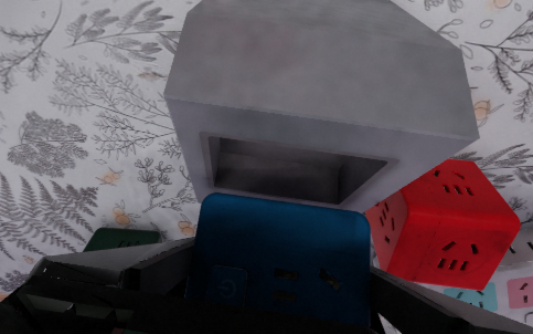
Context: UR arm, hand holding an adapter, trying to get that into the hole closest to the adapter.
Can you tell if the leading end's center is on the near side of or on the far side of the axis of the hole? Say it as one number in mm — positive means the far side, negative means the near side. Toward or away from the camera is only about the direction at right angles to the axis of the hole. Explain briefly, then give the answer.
Leading end at (280, 209), hole at (285, 176)
Gap along the axis ≈ 12.5 mm
Pushed straight in, it lands at (283, 181)
Its miss has a component of 4.8 px to the far side
Scale that way ≈ 0.73 px/mm
Offset = 4.8 / 0.73 = 6.6 mm
Answer: 6.6
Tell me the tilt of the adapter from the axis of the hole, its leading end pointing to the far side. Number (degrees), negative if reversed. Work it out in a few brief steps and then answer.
If it were straight, the adapter would be seen about 76° from end-on
It's seen about 84° from end-on
Its rear end leans 84 - 76 = 8° to the far side, so its leading end points to the near side
Answer: -8
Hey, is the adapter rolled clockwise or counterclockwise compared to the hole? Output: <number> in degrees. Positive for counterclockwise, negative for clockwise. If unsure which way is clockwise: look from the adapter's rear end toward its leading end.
3
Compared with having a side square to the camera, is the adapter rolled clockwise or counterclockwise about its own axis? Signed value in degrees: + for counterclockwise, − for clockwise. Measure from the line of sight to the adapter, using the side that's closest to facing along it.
-3
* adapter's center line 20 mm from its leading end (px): (275, 259)
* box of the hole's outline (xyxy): [207, 135, 389, 204]
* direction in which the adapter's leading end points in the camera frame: [0.14, -0.93, 0.35]
